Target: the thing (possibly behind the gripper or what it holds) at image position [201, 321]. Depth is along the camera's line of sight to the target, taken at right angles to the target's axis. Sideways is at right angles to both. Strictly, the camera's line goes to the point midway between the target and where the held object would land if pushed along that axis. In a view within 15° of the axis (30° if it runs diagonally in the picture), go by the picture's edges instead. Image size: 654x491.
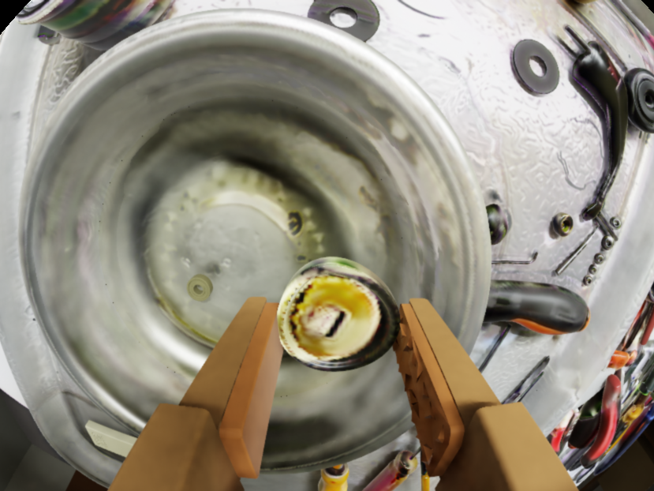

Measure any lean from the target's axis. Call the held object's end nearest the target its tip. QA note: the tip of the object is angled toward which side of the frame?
Left
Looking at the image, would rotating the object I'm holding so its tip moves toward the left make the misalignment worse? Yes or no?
Yes
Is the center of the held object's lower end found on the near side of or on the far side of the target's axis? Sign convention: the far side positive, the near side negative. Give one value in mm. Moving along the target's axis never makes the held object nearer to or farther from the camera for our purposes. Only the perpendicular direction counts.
-15.7
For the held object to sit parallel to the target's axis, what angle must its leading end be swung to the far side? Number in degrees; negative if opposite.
8
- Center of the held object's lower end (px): (334, 314)
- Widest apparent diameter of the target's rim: 446 px
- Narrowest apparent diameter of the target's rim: 408 px
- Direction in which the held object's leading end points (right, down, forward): [-0.02, -0.59, 0.81]
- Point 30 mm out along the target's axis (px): (149, 412)
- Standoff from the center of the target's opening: 3.5 mm
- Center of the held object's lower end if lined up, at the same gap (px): (197, 328)
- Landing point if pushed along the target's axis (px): (333, 306)
